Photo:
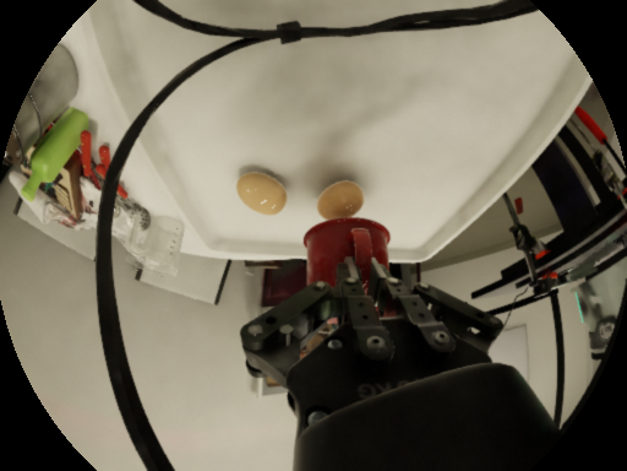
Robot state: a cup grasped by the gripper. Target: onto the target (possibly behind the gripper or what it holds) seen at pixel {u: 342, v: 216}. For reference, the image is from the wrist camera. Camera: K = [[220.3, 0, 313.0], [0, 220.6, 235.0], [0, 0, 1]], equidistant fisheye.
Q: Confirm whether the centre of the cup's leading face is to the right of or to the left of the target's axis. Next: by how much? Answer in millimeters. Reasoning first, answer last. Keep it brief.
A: Leading end at (346, 239), target at (342, 216)
Gap along the axis ≈ 30.9 mm
Pushed straight on, it lands at (345, 215)
Its miss has a component of 2.7 px to the right
Scale that way ≈ 0.88 px/mm
Offset = 2.7 / 0.88 = 3.1 mm
Final answer: Right, 3.1 mm

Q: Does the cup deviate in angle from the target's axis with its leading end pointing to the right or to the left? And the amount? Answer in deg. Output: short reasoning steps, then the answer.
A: Leading end at (346, 239)
10 mm back along its center line: (347, 248)
If it were straight, that would be at (347, 248)
The difference has a component of 0.0 px to the right
At about 0.96 px/mm, that's 0.0 / 0.96 = 0.0 mm
Its back end leans asin(0.0 / 10) = 0° that way
Final answer: 0 degrees

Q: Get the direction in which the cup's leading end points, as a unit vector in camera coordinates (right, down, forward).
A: [0.02, -0.88, 0.48]
